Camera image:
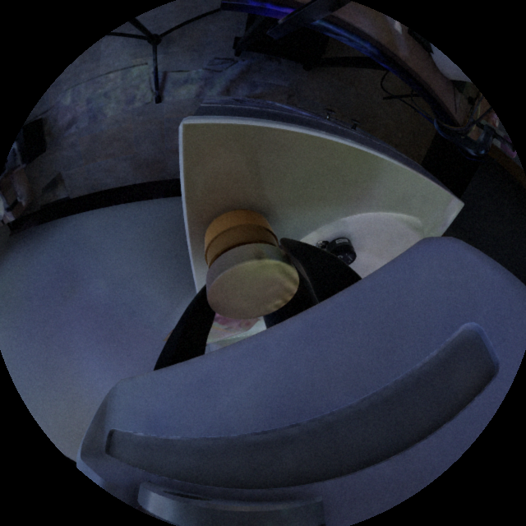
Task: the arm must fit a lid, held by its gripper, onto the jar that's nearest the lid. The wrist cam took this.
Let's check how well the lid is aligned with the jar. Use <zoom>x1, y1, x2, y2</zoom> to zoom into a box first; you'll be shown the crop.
<zoom>200, 180, 360, 340</zoom>
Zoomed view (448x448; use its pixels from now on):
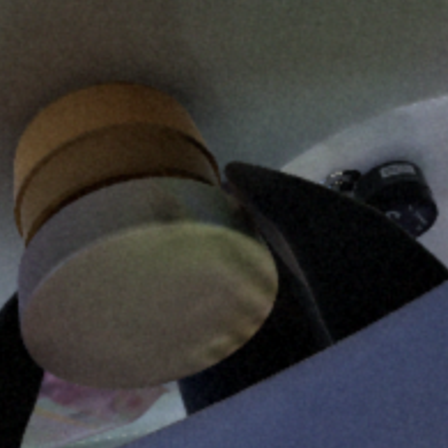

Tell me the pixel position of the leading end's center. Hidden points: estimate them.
[141, 275]

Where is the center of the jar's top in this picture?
[129, 242]

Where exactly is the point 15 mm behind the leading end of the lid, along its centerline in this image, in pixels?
[153, 315]

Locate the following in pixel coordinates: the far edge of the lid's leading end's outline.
[159, 341]

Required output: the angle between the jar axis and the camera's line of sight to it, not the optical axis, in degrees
54°

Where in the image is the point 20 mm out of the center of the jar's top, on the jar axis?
[144, 296]

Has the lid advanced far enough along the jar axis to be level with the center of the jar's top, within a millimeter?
No

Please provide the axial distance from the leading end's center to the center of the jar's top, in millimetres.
14.8 mm

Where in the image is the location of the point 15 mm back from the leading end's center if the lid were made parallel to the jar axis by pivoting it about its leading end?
[153, 319]

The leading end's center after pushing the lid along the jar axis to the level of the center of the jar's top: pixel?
[130, 236]

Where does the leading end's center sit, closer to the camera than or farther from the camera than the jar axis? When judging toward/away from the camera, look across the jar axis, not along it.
Closer

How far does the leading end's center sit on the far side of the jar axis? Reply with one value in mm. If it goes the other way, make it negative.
-2.7

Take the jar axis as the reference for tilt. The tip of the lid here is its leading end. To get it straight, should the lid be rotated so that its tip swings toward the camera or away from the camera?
Toward the camera

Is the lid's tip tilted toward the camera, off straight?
No.

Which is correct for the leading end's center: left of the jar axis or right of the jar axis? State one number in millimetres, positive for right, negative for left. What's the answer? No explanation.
0.8
